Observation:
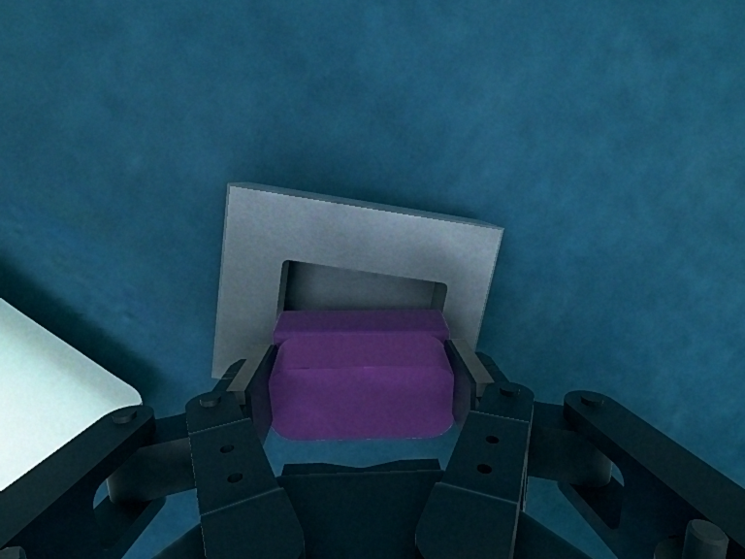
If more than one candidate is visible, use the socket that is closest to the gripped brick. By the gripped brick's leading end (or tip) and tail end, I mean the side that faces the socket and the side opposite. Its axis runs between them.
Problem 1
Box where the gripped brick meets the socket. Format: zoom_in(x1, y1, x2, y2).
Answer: zoom_in(180, 140, 510, 470)
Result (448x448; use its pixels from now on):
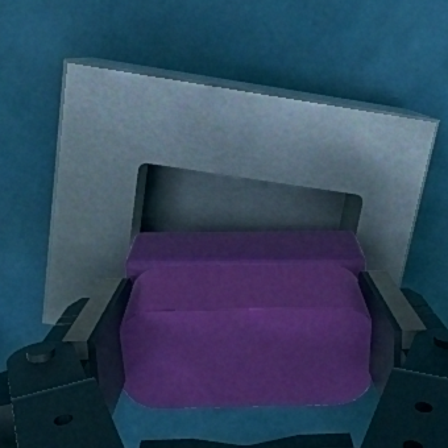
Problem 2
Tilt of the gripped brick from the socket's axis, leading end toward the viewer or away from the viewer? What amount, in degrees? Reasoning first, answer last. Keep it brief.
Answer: If it were straight, the gripped brick would be seen about 23° from end-on
It's seen about 30° from end-on
Its tail end leans 30 - 23 = 7° away from the viewer, so its leading end points toward the viewer
Answer: Toward, 7°
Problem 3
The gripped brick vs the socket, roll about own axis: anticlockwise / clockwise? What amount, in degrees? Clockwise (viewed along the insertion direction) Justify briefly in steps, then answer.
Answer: Across its leading end, its midline runs from x=138, y=280 to x=352, y=277
Matched to the socket, that would run from x=138, y=264 to x=349, y=292
So it's rolled about 9° anticlockwise
Answer: Anticlockwise, 9°
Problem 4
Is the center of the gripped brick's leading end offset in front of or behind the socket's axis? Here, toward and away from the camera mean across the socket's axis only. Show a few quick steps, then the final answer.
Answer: Leading end at x=245, y=278, socket at x=244, y=234
Gap along the axis ≈ 3.4 mm
Pushed straight in, it lands at x=245, y=274
Its miss has a component of 40.0 px away from the viewer
Scale that way ≈ 3.06 px/mm
Offset = 40.0 / 3.06 = 13.1 mm
Answer: Behind
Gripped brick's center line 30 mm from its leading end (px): x=247, y=338
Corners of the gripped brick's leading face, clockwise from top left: x=134, y=232, x=355, y=229, x=348, y=322, x=141, y=325
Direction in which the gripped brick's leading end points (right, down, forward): [-0.04, -0.37, 0.93]
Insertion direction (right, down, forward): [-0.05, -0.24, 0.97]
